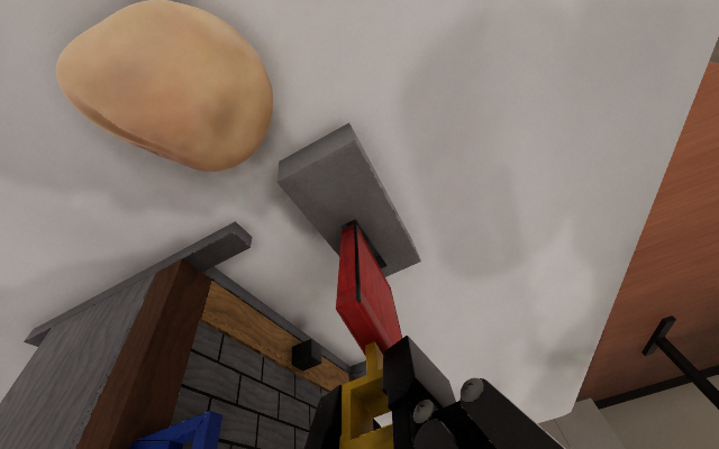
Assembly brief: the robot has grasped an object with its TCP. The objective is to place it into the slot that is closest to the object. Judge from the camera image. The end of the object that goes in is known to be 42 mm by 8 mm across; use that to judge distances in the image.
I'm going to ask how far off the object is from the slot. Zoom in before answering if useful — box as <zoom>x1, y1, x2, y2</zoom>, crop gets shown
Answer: <zoom>270, 119, 600, 449</zoom>
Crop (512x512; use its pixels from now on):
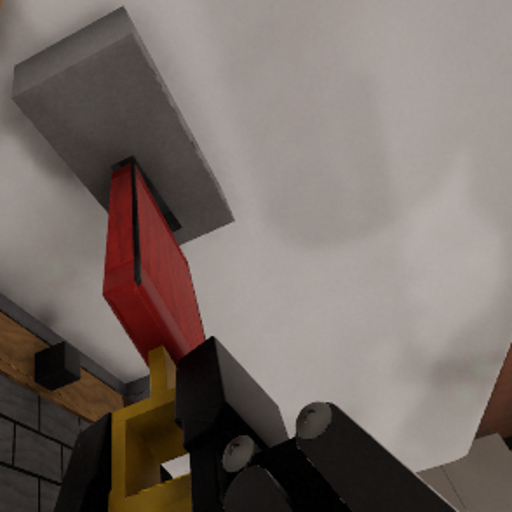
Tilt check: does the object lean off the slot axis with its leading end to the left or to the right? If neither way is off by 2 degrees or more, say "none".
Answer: right
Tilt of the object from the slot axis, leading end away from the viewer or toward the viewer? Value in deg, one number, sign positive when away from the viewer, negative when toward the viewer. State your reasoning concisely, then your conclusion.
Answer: If it were straight, the object would be seen about 48° from end-on
It's seen about 26° from end-on
Its rear end leans 48 - 26 = 22° toward the viewer, so its leading end points away from the viewer
=> 22
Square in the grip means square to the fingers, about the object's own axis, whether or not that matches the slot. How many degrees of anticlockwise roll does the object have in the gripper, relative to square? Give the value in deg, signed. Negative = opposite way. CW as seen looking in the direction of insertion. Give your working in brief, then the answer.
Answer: Across its leading end, its midline runs from (140, 222) to (161, 212)
Square in the fingers, that would run from (142, 224) to (160, 210)
So it's rolled about 15° clockwise
=> -15
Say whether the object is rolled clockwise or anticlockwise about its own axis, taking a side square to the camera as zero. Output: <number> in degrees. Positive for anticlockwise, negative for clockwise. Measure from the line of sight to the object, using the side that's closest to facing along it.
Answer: 20
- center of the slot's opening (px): (148, 199)
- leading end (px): (151, 217)
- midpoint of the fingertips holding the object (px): (173, 420)
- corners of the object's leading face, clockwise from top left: (111, 171), (133, 160), (187, 260), (167, 270)
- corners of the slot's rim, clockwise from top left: (109, 166), (132, 155), (182, 227), (162, 236)
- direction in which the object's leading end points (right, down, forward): [-0.03, -0.34, 0.94]
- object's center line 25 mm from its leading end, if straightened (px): (166, 278)
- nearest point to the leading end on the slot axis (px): (153, 217)
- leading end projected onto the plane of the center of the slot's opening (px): (146, 199)
